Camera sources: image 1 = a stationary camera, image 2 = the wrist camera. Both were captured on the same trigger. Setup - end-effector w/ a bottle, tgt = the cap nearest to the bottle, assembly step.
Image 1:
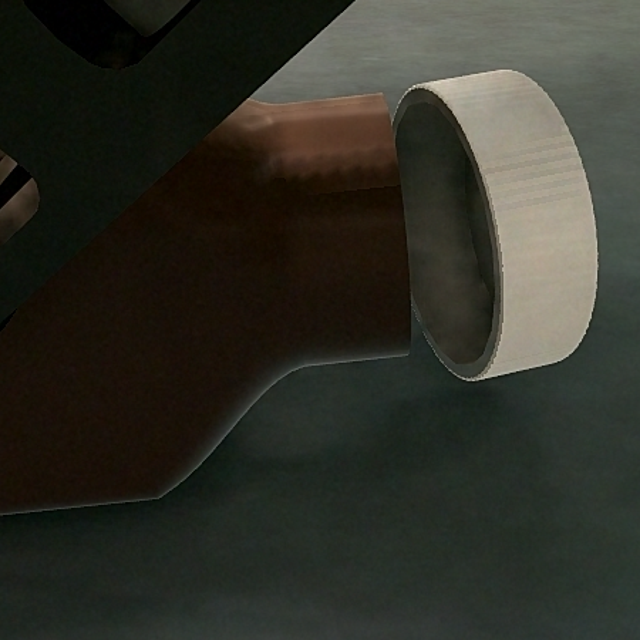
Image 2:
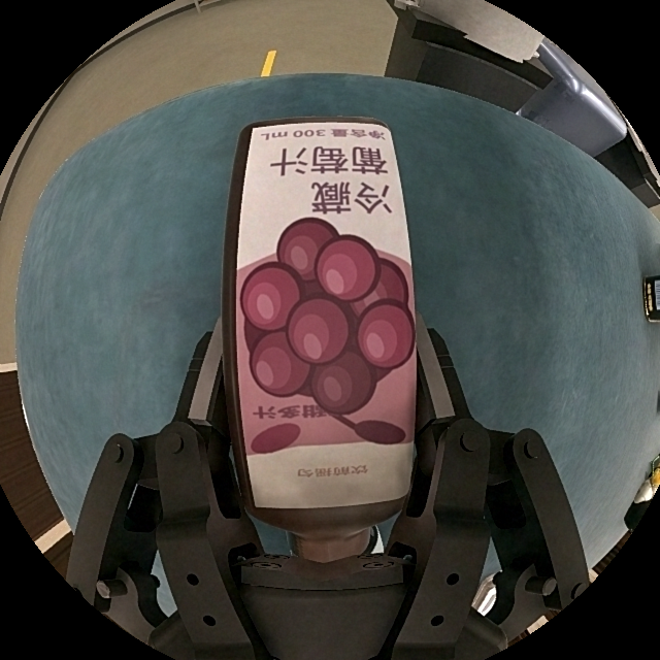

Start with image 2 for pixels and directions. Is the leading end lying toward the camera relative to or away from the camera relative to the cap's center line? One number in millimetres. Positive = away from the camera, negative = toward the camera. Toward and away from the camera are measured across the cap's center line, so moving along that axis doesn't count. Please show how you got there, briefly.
Image 2: leading end at (328, 535), cap at (333, 539)
Image 1: leading end at (393, 225), cap at (438, 235)
Let g be the gap along the axis, d the offset away from image 2's camera, and s the offset to the right in image 2
s ≈ -1.3 mm
In image 2 it looks 2.5 mm out along the axis: 0.69 g + 0.73 d + 0.01 s = 2.5
In image 1 it looks -2.4 mm across the axis (down is positive): 0.98 d - 0.21 s = -2.4
Solving: g = 6.5 mm, d = -2.7 mm
=> -2.7
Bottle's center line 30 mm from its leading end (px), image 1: (168, 249)
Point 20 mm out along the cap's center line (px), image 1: (297, 263)
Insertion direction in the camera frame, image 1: [0.96, -0.20, 0.20]
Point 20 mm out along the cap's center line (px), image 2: (320, 511)
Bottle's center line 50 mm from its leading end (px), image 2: (323, 435)
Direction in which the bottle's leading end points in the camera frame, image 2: [0.03, 1.00, -0.01]
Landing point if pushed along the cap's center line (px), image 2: (332, 544)
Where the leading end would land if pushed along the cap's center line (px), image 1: (440, 216)
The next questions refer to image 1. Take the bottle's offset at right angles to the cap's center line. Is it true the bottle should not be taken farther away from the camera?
No
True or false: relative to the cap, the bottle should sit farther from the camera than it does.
True
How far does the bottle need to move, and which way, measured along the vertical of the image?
2.4 mm toward the bottom
